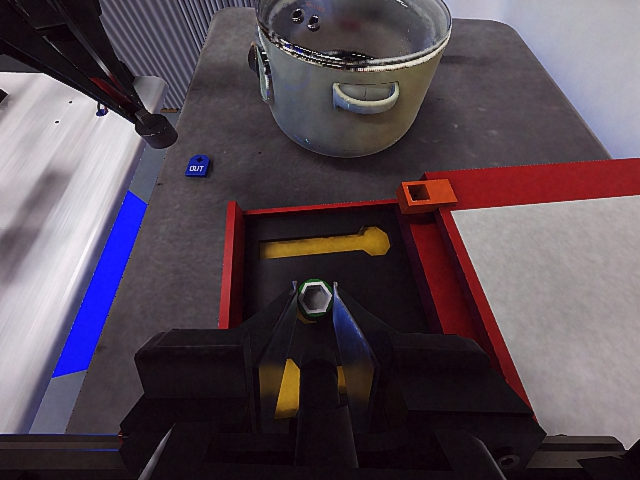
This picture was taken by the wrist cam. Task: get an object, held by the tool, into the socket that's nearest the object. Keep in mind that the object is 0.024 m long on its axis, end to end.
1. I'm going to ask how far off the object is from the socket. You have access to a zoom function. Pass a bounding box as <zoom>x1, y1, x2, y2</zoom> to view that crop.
<zoom>260, 260, 360, 360</zoom>
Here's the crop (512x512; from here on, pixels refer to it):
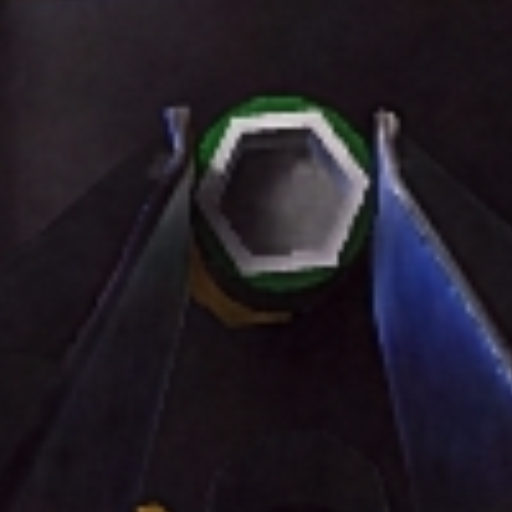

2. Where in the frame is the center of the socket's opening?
(256, 229)

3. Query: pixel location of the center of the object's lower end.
(277, 226)

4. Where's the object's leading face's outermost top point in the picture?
(278, 144)

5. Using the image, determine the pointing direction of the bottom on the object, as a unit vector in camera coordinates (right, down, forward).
[-0.05, 0.46, 0.89]

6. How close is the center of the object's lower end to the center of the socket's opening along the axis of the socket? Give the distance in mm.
Can't tell exactly when looking along the axis: about 0 to 15 mm. A look from the side would help.

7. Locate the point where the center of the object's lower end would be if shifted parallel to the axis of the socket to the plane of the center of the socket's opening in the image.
(277, 230)

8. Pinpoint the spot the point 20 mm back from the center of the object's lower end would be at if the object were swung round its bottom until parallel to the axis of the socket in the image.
(278, 211)

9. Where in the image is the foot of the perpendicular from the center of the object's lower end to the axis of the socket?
(255, 225)

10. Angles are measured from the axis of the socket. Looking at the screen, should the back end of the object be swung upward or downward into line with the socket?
downward

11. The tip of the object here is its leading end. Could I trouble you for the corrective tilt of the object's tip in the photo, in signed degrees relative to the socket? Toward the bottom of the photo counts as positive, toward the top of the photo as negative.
-5°
